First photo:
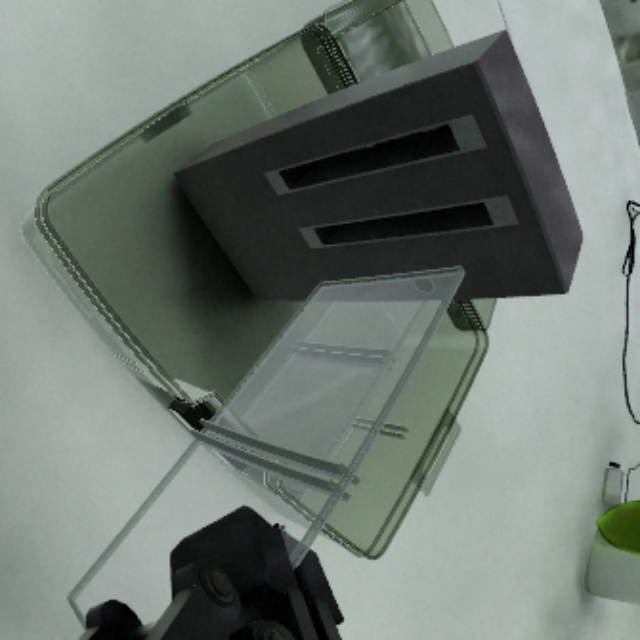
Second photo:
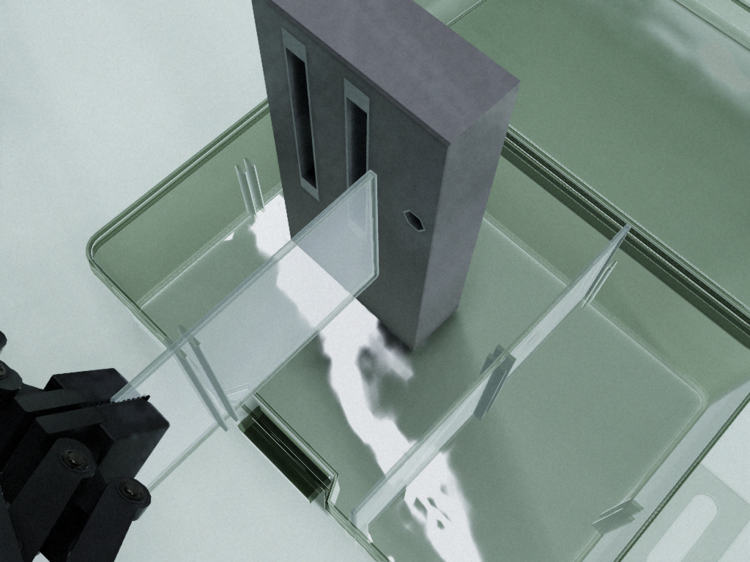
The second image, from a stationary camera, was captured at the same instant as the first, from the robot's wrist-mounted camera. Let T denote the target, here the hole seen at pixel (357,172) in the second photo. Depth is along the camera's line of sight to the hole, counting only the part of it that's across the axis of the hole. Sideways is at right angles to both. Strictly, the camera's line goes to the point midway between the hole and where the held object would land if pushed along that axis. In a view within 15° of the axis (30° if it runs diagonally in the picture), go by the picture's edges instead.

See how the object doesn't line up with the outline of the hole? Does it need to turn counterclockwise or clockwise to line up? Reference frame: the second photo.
clockwise

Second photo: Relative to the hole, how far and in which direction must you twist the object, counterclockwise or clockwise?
Twist it 3° clockwise.

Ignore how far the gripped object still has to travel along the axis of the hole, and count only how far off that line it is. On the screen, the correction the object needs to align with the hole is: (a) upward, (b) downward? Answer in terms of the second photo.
(a) upward

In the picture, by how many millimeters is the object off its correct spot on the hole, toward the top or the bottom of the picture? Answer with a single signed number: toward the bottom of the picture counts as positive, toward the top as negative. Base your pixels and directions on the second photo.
+12.9 mm

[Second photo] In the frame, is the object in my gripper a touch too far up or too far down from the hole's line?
down
